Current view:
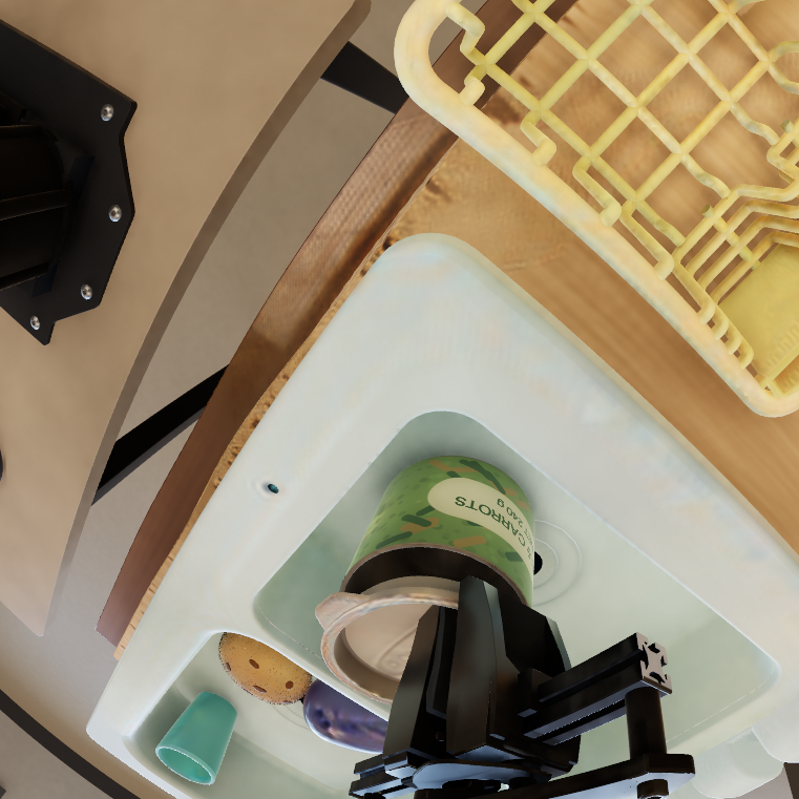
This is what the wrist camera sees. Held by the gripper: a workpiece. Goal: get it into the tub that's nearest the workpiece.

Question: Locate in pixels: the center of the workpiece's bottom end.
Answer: (427, 636)
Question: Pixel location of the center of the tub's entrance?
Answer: (432, 620)
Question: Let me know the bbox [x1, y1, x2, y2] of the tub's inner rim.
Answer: [344, 548, 525, 679]
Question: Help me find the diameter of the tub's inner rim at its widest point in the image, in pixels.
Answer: 184 px
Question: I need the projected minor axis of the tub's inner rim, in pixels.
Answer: 128 px
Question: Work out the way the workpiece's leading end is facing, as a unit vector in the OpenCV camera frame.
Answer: [0.07, -0.52, 0.85]
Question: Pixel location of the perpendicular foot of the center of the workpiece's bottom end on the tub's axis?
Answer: (429, 636)
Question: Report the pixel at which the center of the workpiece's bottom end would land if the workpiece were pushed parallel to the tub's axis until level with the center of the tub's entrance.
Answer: (431, 620)
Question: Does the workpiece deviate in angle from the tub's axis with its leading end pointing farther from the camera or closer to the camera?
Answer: Closer
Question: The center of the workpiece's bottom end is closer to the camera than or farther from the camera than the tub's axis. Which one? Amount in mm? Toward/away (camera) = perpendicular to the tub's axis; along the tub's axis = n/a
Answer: 0 mm
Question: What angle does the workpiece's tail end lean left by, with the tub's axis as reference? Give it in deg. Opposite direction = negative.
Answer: -6
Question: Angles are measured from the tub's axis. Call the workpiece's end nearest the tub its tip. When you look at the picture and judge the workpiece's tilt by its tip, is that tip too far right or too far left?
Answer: The tip is too far left.
